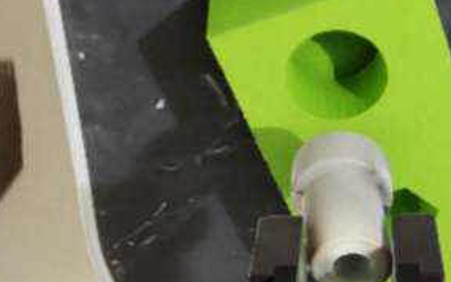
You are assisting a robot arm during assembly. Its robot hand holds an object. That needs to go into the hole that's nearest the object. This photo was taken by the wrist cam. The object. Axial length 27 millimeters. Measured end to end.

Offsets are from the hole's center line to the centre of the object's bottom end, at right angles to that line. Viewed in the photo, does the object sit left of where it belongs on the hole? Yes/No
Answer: Yes

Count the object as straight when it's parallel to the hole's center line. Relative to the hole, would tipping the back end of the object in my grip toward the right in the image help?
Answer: Yes

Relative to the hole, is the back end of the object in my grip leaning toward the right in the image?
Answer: No

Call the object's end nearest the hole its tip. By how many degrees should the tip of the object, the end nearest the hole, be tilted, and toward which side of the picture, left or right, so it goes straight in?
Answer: 4° to the left

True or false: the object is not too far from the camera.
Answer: False
